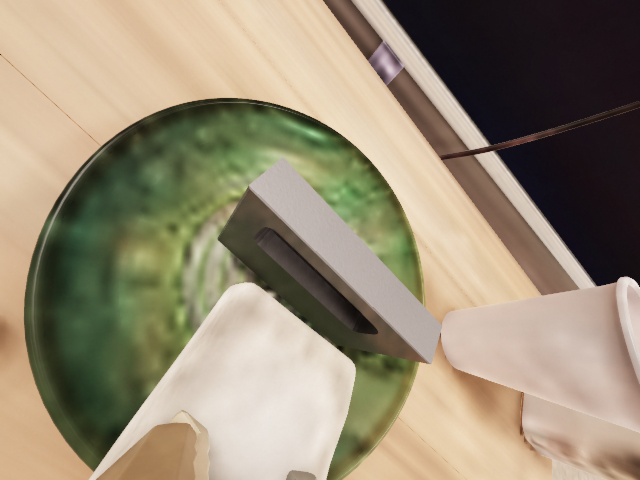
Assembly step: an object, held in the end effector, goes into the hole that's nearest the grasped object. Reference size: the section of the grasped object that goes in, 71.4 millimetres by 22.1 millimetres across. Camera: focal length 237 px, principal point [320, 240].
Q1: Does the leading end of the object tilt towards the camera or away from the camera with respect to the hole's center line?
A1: away
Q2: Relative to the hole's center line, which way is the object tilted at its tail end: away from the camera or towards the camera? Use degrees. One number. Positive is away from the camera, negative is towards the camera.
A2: -2.1
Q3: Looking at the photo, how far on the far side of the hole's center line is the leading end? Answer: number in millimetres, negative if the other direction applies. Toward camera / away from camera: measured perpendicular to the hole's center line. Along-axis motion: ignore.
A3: +5.4
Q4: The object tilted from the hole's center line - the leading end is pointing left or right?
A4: left
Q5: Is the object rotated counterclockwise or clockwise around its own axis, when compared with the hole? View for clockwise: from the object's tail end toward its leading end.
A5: clockwise
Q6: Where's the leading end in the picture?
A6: [301, 325]
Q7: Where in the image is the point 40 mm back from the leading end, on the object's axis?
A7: [250, 429]
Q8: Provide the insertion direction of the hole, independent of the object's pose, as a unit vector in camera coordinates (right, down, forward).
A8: [0.52, -0.68, 0.52]
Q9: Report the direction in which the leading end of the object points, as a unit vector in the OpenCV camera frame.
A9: [0.41, -0.72, 0.56]
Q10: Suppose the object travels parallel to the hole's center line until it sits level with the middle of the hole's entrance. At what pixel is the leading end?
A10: [321, 294]
